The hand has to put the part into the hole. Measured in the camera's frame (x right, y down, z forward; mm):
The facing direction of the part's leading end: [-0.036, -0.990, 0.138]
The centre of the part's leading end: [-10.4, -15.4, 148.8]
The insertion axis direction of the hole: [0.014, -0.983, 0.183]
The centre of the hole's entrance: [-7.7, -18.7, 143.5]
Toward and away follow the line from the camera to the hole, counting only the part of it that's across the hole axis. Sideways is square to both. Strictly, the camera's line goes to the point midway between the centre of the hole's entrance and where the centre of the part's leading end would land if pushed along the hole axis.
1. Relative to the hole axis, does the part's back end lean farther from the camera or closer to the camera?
farther
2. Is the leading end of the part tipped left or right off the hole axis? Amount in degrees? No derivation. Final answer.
left, 3 degrees
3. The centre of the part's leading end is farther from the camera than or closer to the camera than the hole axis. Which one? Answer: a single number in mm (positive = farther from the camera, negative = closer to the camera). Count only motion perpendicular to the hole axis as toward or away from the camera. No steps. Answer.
6.0
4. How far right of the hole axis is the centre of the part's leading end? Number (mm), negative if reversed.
-2.3
